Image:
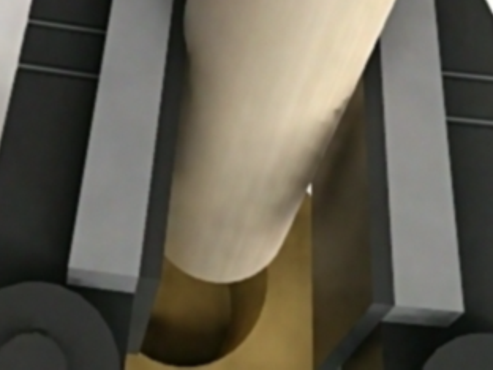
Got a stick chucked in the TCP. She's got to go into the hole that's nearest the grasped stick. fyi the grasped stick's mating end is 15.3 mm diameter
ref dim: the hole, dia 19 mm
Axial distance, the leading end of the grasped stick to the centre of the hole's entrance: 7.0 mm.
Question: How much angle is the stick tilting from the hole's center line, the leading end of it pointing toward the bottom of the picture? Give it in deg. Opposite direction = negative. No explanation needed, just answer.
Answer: +8
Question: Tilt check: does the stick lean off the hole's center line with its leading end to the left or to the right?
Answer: right
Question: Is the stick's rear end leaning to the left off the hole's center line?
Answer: yes
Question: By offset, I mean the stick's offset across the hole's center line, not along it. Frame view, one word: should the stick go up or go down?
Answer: down
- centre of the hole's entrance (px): (183, 268)
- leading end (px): (215, 214)
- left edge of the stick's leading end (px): (145, 213)
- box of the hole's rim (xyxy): [97, 179, 267, 367]
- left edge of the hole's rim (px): (97, 263)
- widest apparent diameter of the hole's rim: 188 px
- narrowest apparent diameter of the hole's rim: 169 px
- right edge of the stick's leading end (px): (284, 216)
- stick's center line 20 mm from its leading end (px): (245, 124)
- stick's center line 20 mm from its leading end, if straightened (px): (265, 154)
